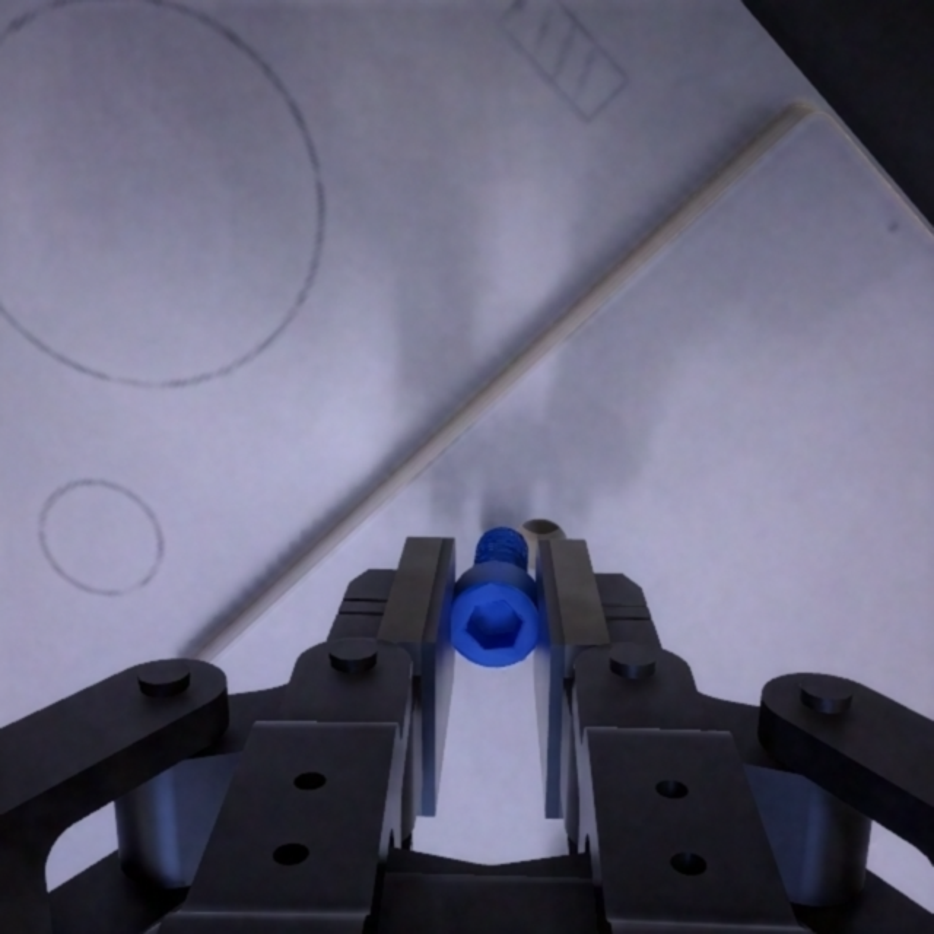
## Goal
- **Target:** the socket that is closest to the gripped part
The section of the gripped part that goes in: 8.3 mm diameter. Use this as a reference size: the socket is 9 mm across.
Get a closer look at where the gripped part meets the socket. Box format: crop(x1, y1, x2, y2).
crop(420, 500, 610, 690)
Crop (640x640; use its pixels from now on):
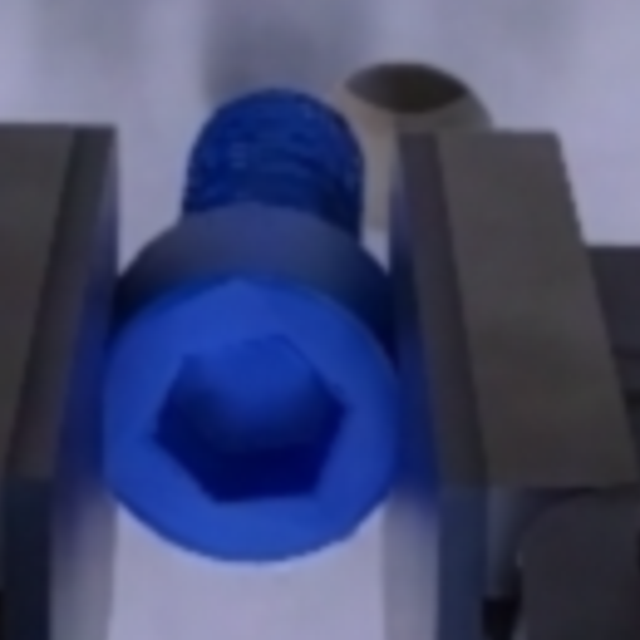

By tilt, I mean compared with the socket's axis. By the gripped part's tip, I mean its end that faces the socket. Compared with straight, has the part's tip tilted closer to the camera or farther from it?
Farther from the camera.

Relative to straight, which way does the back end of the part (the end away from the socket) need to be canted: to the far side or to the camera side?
Far side

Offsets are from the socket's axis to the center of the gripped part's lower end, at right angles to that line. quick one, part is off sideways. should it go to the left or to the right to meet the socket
to the right

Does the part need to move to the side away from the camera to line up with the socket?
Yes

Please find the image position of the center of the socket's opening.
(402, 150)

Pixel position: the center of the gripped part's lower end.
(277, 168)

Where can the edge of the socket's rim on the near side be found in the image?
(410, 65)

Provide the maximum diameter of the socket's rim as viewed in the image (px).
185 px

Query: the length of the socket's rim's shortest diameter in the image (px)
167 px

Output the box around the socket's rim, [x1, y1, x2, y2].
[310, 64, 495, 233]

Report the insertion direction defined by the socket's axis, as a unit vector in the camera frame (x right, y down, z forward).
[0.08, -0.36, 0.93]

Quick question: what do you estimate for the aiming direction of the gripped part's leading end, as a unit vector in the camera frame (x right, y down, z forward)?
[0.08, -0.29, 0.95]

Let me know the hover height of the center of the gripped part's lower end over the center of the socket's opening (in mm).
4.6 mm

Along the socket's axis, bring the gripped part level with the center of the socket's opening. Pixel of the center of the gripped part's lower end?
(282, 127)

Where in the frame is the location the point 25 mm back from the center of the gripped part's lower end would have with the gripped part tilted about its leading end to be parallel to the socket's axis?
(243, 430)
